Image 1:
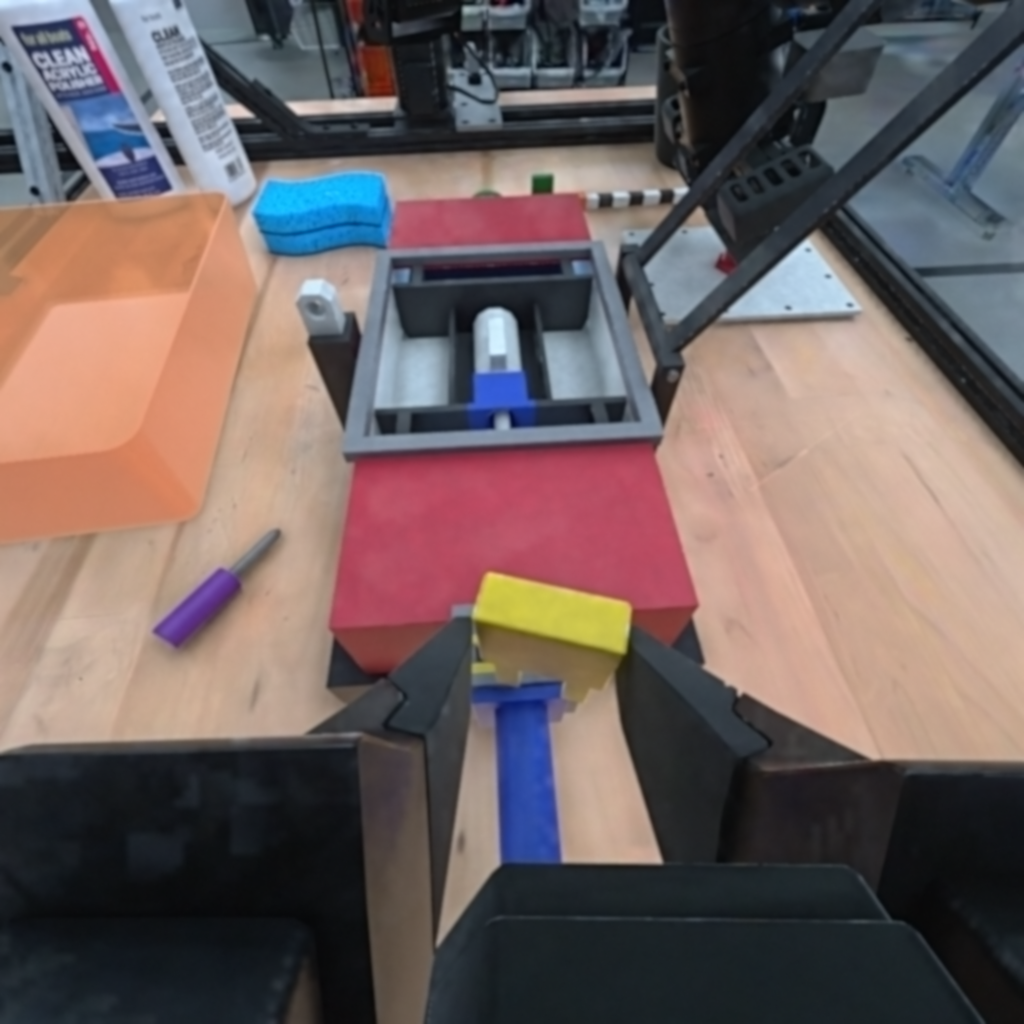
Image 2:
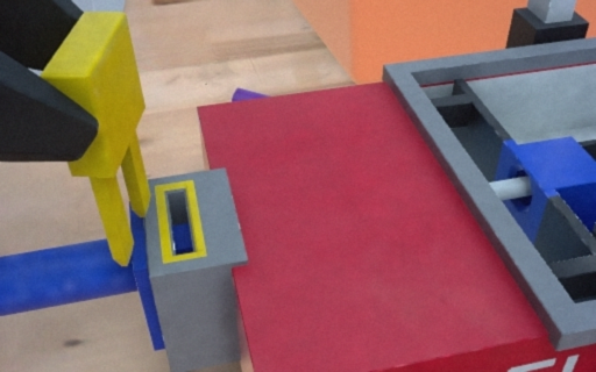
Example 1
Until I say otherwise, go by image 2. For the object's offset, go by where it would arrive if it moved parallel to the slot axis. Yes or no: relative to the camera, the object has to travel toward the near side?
No
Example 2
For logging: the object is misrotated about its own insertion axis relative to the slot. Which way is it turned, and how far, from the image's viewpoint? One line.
clockwise 17 degrees
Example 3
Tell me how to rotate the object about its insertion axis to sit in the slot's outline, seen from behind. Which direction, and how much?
Counterclockwise, 17 degrees
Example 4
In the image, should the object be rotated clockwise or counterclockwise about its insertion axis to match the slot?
counterclockwise
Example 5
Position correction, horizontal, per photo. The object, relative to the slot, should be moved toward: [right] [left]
Right
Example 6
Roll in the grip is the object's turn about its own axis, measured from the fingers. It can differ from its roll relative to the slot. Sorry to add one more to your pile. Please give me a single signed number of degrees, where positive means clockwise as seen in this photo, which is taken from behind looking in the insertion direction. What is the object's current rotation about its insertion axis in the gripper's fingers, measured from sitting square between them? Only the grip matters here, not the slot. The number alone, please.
13
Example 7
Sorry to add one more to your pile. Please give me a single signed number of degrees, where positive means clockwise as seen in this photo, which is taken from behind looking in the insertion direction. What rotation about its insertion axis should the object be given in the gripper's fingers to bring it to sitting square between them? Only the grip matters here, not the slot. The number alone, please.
-13
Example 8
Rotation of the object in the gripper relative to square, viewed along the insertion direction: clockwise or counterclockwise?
Clockwise
